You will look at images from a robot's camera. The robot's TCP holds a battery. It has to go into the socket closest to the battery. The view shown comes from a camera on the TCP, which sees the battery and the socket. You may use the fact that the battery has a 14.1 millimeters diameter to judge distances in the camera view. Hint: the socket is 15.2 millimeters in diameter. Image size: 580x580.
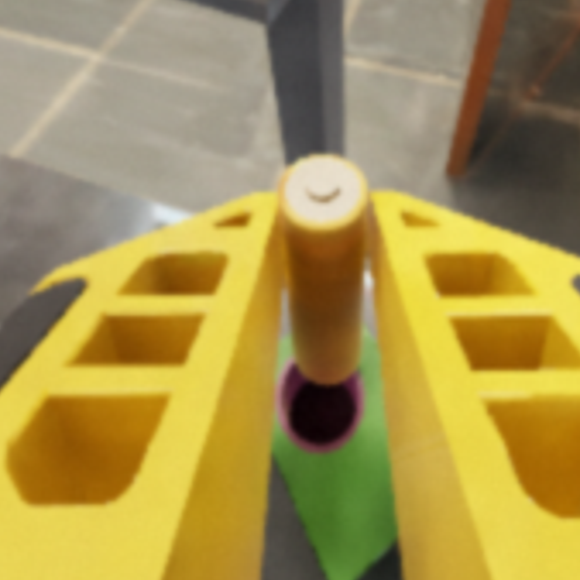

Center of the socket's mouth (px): [319, 394]
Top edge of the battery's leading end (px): [326, 311]
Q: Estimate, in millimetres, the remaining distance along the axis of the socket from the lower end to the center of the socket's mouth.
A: Hard to tell from nearly end-on: roughly 0 to 9 mm. A look from the side would settle it.
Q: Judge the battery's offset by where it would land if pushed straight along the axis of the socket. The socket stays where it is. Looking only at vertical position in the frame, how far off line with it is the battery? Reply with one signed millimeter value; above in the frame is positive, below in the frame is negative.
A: +7.5 mm
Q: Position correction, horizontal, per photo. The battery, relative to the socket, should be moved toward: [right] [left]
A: Left
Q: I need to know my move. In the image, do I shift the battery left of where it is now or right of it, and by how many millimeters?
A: Left of it, 1.6 mm
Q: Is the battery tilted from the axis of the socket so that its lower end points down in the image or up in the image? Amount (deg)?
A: Down, 10 degrees
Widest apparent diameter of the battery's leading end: 75 px
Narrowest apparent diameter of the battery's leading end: 69 px
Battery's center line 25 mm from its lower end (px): [325, 277]
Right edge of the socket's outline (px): [358, 394]
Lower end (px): [327, 347]
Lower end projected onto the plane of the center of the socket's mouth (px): [327, 350]
